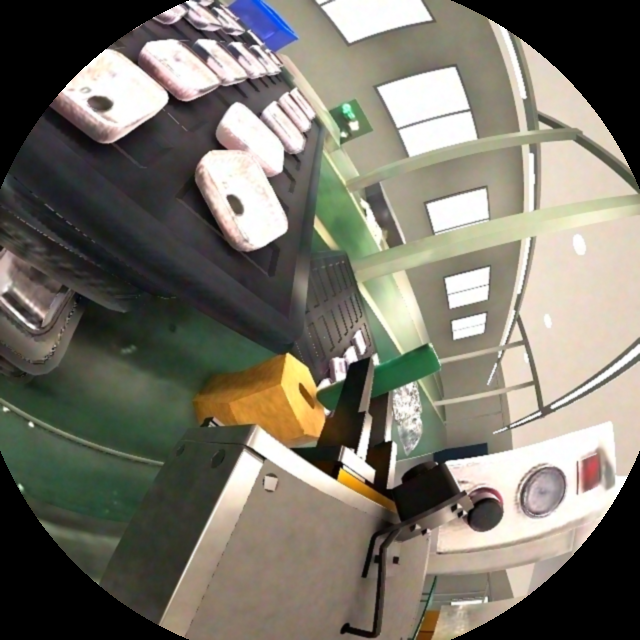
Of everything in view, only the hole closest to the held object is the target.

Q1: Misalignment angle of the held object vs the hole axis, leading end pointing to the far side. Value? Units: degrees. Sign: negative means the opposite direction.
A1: 14
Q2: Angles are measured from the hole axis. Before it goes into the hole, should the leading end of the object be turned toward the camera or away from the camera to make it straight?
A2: toward
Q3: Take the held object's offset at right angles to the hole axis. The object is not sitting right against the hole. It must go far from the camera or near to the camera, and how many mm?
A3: Near to the camera, by 17.9 mm.
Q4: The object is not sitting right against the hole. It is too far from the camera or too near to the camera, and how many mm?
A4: Too far from the camera, by 17.9 mm.
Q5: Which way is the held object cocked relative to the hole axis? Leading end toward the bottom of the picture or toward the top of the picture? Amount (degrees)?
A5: Up, 1 degree
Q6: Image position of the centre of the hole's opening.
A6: (306, 396)
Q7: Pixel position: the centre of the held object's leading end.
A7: (323, 400)
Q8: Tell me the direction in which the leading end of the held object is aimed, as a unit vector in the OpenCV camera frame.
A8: [-0.81, 0.43, 0.40]
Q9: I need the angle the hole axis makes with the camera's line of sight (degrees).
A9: 70 degrees
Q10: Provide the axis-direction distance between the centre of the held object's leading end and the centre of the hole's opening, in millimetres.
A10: 4.0 mm
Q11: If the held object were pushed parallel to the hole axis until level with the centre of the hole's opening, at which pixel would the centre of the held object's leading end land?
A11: (318, 402)
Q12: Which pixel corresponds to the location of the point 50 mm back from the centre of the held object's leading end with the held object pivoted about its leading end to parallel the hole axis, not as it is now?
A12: (389, 374)
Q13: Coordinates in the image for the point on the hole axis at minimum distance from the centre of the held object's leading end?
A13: (312, 394)
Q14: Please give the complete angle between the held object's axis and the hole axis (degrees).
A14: 14 degrees
